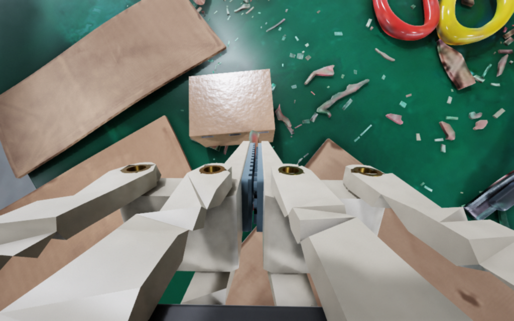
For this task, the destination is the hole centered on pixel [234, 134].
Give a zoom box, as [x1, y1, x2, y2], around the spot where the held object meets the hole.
[190, 90, 290, 190]
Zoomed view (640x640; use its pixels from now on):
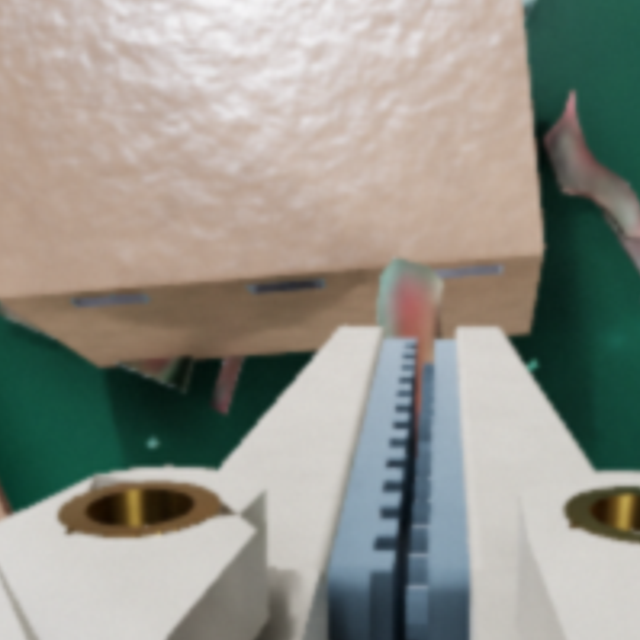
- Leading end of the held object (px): (407,260)
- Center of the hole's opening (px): (286,286)
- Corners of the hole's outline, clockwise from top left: (248,285), (318,279), (322,287), (254,293)
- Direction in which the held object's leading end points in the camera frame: [-0.05, -0.97, 0.24]
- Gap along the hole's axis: 1 mm
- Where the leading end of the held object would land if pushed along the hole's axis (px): (406,246)

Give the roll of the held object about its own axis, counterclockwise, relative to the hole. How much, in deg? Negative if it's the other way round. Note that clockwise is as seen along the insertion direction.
-4

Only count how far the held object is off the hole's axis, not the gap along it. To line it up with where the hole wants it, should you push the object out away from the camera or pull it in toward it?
Push out

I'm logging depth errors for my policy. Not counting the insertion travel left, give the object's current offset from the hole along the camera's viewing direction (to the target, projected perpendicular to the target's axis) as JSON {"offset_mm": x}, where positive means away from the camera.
{"offset_mm": -11}

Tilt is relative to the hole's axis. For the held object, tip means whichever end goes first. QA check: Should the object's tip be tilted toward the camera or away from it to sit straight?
The tip should be tilted 5° toward the camera.

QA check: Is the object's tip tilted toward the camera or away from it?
The tip is tilted 5° away from the camera.
